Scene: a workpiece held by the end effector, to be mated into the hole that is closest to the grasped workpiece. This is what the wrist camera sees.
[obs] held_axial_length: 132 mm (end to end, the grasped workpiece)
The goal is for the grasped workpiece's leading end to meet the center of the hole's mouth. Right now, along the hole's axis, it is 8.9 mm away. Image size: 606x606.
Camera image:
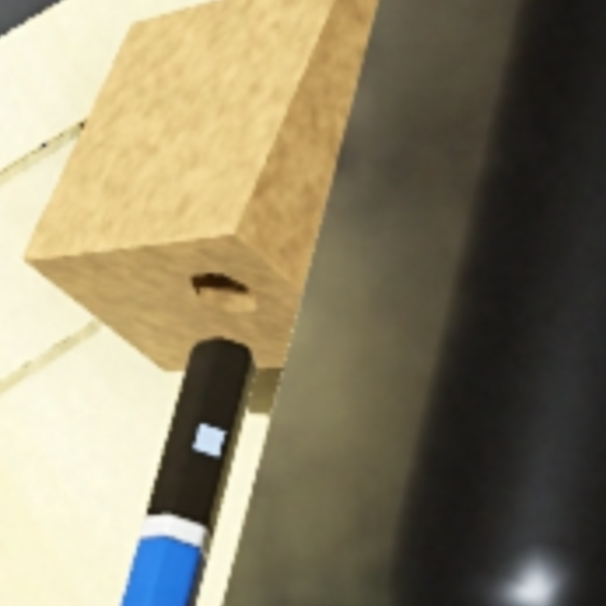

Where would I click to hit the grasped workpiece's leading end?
[227, 345]
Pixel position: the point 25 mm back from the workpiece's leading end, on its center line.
[174, 545]
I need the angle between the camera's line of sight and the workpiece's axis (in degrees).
64 deg
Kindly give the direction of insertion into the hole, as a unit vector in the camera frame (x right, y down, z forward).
[0.39, -0.87, 0.29]
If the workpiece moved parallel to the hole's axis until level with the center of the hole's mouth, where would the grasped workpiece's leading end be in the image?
[254, 280]
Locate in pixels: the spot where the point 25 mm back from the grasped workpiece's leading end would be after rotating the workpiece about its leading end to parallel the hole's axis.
[145, 539]
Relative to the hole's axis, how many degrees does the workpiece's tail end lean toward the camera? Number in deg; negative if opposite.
+4
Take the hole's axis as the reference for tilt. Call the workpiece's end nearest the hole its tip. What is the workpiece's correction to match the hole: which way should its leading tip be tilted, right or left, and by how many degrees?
Right, 7 degrees
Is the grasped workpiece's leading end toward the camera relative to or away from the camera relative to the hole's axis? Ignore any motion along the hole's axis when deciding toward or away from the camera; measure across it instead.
Toward
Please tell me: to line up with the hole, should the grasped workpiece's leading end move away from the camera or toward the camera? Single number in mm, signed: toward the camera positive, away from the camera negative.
-6.5
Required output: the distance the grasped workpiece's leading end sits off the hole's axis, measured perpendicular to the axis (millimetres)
7.1 mm
